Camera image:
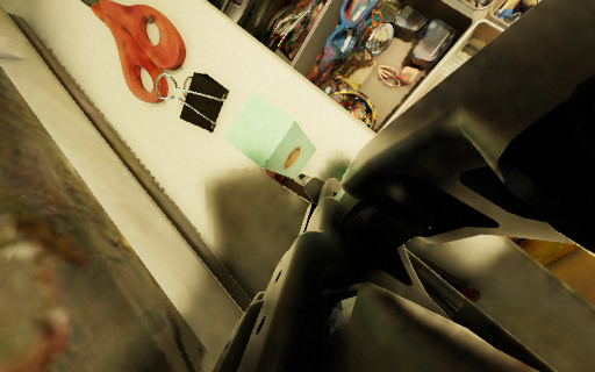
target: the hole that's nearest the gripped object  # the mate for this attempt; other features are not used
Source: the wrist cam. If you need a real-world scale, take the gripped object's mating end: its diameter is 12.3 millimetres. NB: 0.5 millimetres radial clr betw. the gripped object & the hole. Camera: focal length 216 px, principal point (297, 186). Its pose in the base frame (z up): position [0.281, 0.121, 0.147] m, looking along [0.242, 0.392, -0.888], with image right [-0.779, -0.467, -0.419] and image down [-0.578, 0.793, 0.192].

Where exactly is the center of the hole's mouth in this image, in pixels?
(292, 157)
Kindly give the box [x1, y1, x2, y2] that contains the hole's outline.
[285, 147, 299, 167]
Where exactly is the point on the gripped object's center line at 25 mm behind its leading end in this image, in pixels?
(334, 204)
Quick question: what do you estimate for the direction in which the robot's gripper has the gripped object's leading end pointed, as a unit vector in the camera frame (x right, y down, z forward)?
[-0.68, -0.61, 0.40]
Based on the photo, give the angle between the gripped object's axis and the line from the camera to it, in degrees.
65.0
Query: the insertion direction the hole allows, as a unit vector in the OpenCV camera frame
[-0.78, -0.58, 0.24]
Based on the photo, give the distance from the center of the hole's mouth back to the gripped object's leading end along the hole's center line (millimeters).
11
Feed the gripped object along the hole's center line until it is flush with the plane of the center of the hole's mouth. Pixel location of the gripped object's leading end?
(284, 164)
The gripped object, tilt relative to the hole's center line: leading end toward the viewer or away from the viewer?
Away
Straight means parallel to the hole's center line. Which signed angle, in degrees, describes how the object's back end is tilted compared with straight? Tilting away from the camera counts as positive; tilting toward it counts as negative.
-10.0°
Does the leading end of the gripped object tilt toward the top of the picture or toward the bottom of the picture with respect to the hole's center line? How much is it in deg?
4.2 degrees up
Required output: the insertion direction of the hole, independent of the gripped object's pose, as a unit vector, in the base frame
[1.00, 0.00, 0.00]
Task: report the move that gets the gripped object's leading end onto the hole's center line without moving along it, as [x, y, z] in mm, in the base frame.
[0.0, -3.5, -6.3]
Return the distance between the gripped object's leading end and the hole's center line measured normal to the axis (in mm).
7
